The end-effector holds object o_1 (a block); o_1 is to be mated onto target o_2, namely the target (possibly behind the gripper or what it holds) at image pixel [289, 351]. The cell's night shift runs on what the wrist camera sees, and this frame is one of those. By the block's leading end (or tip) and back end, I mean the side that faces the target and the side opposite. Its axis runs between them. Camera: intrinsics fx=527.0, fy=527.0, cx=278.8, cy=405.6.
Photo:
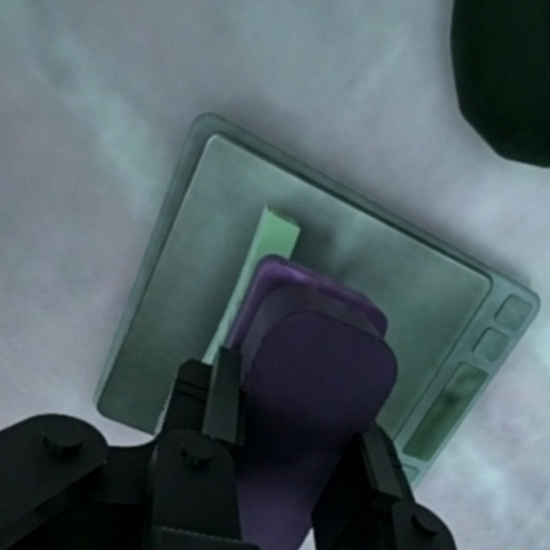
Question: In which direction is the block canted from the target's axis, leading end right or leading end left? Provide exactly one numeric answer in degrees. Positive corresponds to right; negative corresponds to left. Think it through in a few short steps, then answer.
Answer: Leading end at (270, 379)
30 mm back along its center line: (278, 430)
If it were straight, that would be at (276, 432)
The difference has a component of 2.1 px right
At about 4.45 px/mm, that's 2.1 / 4.45 = 0.5 mm
Its back end leans asin(0.5 / 30) = 1° that way, so its leading end points left
So: -1
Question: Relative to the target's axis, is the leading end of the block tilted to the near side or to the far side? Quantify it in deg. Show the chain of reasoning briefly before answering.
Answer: Leading end at (270, 379)
30 mm back along its center line: (278, 430)
If it were straight, that would be at (276, 432)
The difference has a component of 1.4 px to the near side
At about 3.88 px/mm, that's 1.4 / 3.88 = 0.4 mm
Its back end leans asin(0.4 / 30) = 1° that way, so its leading end points to the far side
So: far side, 1°
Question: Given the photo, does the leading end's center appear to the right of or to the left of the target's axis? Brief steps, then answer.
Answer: Leading end at (270, 379), target at (289, 351)
Gap along the axis ≈ 30.0 mm
Pushed straight on, it lands at (265, 342)
Its miss has a component of 21.7 px left
Scale that way ≈ 3.05 px/mm
Offset = 21.7 / 3.05 = 7.1 mm
So: left
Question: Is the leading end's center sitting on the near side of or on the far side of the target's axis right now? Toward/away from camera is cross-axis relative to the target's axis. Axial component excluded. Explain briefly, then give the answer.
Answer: Leading end at (270, 379), target at (289, 351)
Gap along the axis ≈ 30.0 mm
Pushed straight on, it lands at (265, 342)
Its miss has a component of 13.3 px to the near side
Scale that way ≈ 2.87 px/mm
Offset = 13.3 / 2.87 = 4.6 mm
So: near side
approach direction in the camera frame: [-0.06, -0.44, 0.89]
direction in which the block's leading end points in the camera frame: [-0.08, -0.43, 0.90]
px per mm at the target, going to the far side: 2.8
